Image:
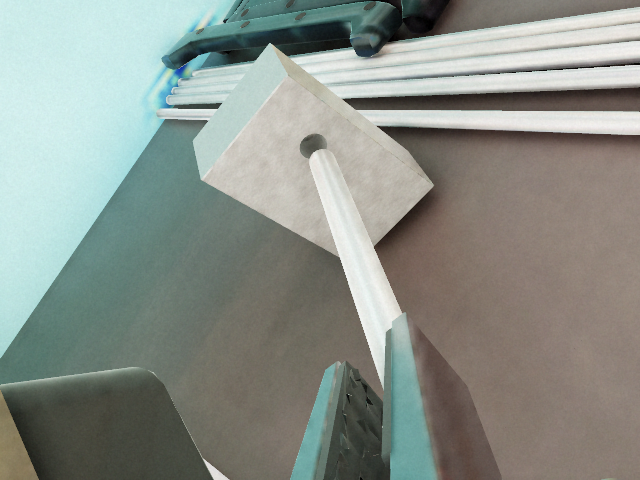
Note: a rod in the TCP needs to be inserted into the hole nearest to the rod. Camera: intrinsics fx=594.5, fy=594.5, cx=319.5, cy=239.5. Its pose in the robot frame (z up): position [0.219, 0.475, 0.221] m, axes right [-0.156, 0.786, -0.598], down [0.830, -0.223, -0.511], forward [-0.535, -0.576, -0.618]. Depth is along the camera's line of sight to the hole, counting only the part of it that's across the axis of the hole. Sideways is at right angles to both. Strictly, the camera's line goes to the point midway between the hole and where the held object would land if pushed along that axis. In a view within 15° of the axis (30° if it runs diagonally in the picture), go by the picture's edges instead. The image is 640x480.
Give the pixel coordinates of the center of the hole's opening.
(313, 146)
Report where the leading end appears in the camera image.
(322, 161)
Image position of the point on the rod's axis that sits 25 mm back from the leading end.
(331, 185)
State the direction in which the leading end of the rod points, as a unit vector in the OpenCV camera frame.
[-0.15, -0.51, 0.85]
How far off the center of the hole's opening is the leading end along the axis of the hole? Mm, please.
16.0 mm
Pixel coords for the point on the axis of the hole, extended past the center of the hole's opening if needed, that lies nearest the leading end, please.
(322, 164)
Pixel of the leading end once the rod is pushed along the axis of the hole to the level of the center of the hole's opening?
(312, 143)
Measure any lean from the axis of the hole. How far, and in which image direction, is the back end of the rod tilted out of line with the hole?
3° to the left
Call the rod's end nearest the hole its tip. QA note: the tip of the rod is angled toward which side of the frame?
Right
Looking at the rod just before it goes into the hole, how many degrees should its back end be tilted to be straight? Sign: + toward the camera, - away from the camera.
-10°
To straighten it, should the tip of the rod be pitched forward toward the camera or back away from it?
The tip should be pitched forward toward the camera.
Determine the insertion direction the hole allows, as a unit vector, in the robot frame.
[-0.86, -0.51, 0.00]
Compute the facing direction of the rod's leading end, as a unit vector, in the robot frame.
[-0.85, -0.49, -0.18]
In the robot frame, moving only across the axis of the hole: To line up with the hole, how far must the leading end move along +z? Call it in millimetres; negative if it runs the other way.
-1.3
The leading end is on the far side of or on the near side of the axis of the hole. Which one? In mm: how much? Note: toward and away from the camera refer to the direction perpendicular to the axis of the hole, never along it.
1.5 mm to the near side
